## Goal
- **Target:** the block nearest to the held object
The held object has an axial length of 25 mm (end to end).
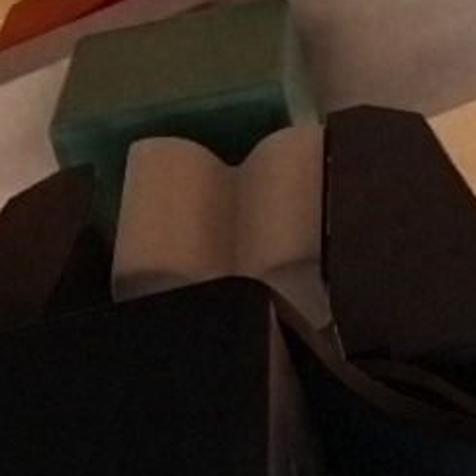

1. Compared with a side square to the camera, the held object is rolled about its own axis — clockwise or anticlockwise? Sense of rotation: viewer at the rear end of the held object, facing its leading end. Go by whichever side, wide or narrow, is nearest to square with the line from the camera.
anticlockwise
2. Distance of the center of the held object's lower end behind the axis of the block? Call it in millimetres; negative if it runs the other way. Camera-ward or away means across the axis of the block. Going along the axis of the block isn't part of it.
-3.3
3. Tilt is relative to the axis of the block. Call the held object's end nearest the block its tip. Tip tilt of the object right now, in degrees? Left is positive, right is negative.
+2°
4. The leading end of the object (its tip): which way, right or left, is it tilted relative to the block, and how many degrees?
Left, 2°
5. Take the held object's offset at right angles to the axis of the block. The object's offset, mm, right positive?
6.3 mm
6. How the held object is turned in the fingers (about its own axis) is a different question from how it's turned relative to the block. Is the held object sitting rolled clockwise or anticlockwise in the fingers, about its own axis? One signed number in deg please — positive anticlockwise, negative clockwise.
-12
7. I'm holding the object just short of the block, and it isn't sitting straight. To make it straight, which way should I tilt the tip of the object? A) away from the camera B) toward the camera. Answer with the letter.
A
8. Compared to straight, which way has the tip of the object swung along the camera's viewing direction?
Toward the camera
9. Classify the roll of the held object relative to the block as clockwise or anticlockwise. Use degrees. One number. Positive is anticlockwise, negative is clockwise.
-8
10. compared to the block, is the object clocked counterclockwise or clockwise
clockwise
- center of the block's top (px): (188, 210)
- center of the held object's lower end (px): (240, 212)
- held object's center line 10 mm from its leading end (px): (239, 264)
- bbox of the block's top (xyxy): [43, 85, 326, 324]
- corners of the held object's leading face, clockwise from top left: (125, 132), (337, 119), (347, 287), (151, 299)
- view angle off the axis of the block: 31°
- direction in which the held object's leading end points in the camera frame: [-0.01, -0.55, 0.84]
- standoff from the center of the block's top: 4.9 mm
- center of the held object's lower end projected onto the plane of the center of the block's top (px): (242, 192)
